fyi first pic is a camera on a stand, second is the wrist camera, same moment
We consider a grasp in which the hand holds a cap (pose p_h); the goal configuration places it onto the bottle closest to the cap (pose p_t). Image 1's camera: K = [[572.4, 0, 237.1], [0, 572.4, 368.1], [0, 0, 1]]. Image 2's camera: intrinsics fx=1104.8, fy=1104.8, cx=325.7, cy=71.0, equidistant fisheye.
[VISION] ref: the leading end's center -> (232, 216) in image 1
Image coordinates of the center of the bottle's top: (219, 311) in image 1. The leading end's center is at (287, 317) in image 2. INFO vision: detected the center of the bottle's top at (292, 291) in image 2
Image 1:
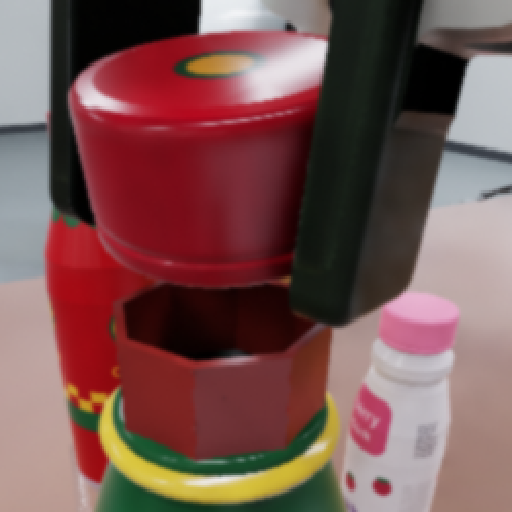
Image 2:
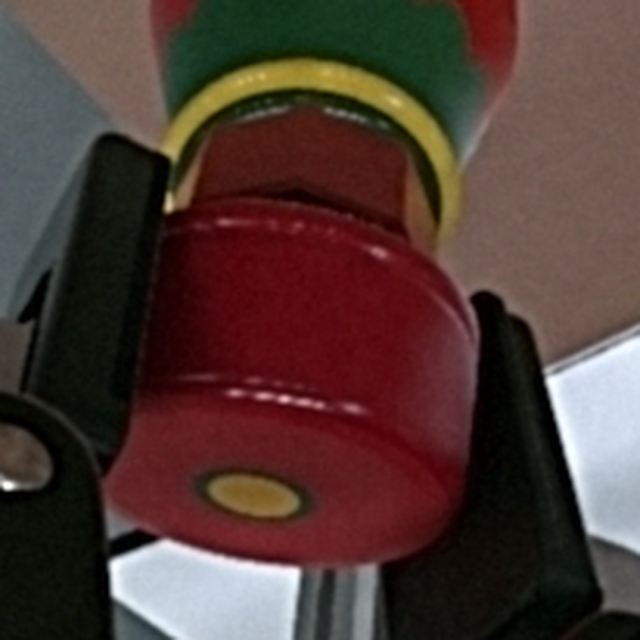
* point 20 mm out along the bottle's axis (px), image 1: (218, 158)
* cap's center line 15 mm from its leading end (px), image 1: (222, 100)
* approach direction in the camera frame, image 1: [-0.01, 0.86, 0.51]
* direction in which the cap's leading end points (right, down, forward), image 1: [0.07, 0.74, 0.67]
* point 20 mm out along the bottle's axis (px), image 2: (270, 434)
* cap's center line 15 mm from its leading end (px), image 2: (260, 457)
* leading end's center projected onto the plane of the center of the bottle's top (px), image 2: (299, 242)
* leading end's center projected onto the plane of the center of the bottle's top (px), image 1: (231, 292)
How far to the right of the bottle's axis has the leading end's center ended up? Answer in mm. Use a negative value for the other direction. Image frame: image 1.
1.7
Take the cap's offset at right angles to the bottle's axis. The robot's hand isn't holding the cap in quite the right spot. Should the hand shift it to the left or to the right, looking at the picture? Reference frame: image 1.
It should shift it to the left.
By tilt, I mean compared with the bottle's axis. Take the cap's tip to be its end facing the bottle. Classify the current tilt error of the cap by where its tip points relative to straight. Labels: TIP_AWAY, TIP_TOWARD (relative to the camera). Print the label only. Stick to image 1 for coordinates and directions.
TIP_AWAY
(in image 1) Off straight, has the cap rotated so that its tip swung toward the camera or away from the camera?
Away from the camera
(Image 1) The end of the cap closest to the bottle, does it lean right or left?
It leans right.
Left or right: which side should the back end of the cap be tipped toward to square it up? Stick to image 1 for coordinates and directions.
Right
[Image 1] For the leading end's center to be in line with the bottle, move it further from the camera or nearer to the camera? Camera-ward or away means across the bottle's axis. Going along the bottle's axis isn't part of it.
nearer
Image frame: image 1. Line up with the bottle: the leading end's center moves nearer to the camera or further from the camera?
nearer
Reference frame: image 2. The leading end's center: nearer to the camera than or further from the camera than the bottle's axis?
nearer
